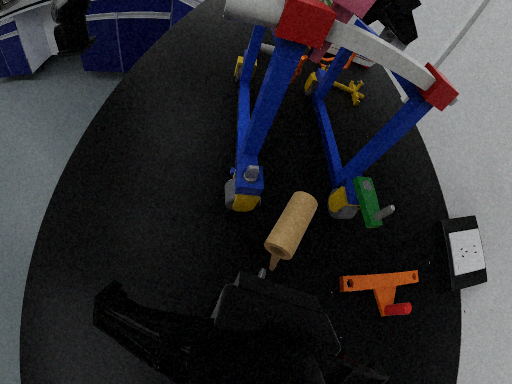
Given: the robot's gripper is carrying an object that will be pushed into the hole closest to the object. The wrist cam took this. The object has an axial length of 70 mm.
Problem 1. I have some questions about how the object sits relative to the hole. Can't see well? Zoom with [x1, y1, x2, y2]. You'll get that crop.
[220, 210, 320, 310]
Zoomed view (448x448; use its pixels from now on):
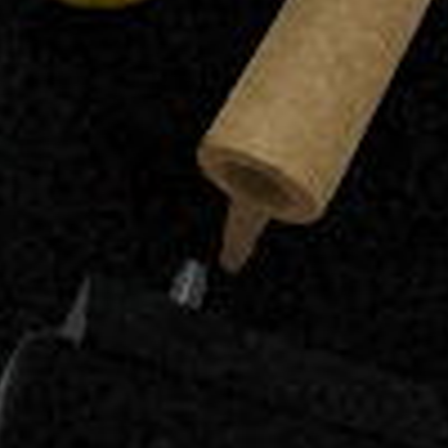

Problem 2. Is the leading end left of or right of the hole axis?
Left

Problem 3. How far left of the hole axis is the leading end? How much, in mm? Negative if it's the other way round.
2.6
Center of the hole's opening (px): (257, 185)
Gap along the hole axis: 18.0 mm
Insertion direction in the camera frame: [0.50, -0.70, 0.51]
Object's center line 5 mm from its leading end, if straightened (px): (183, 285)
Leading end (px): (195, 263)
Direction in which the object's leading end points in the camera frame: [0.30, -0.76, 0.57]
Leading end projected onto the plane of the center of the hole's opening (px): (240, 188)

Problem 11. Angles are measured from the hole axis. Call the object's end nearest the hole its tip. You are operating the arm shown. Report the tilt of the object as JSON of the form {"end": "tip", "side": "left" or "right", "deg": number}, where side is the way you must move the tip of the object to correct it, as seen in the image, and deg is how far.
{"end": "tip", "side": "right", "deg": 12}

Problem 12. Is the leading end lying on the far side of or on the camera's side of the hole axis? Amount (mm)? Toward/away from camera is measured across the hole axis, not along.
Hard to tell from this view: probably between 0.0 mm and 11.0 mm to the far side. I'd look again from closer, or from another side.
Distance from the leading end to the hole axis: 6.7 mm
